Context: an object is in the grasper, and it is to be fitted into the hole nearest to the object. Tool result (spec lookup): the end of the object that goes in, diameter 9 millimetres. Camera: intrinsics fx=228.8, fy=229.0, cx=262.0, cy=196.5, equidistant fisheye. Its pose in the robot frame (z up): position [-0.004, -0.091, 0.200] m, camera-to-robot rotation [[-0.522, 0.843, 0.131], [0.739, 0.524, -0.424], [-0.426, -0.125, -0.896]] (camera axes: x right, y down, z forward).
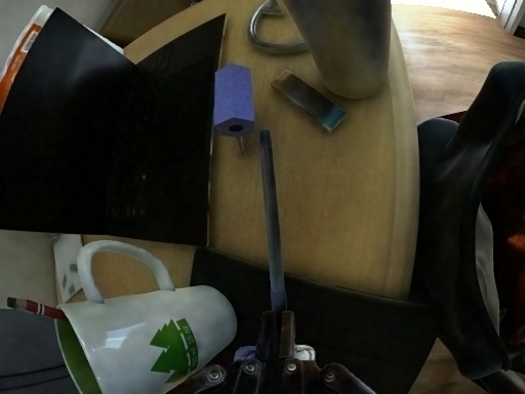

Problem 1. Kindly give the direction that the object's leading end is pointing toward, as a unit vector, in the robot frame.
[-0.76, -0.65, -0.01]
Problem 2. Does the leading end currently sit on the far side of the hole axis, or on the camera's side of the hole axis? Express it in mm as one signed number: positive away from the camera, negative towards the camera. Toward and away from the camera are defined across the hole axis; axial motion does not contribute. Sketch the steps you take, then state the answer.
Leading end at [264, 131], hole at [235, 128]
Gap along the axis ≈ 10.7 mm
Pushed straight in, it lands at [262, 118]
Its miss has a component of 7.7 px towards the camera
Scale that way ≈ 0.62 px/mm
Offset = 7.7 / 0.62 = 12.4 mm
=> -12.4
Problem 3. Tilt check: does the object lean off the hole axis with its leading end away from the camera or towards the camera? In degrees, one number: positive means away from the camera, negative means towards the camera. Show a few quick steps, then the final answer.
If it were straight, the object would be seen about 63° from end-on
It's seen about 63° from end-on
Its back end leans 63 - 63 = 0°
=> 0
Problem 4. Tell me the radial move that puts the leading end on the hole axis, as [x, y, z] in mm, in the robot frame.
[16.0, -18.6, -1.7]
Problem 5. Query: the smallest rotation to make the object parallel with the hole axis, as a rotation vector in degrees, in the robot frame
[0, 0, 0]
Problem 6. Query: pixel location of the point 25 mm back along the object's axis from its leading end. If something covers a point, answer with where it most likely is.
[267, 163]
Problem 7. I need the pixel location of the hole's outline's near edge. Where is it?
[235, 124]
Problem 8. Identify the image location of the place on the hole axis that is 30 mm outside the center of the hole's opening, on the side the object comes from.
[237, 163]
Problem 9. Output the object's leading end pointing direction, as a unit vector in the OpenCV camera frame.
[-0.08, -0.98, 0.18]
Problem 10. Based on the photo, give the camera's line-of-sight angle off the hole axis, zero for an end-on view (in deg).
62
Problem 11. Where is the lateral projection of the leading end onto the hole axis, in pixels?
[236, 140]
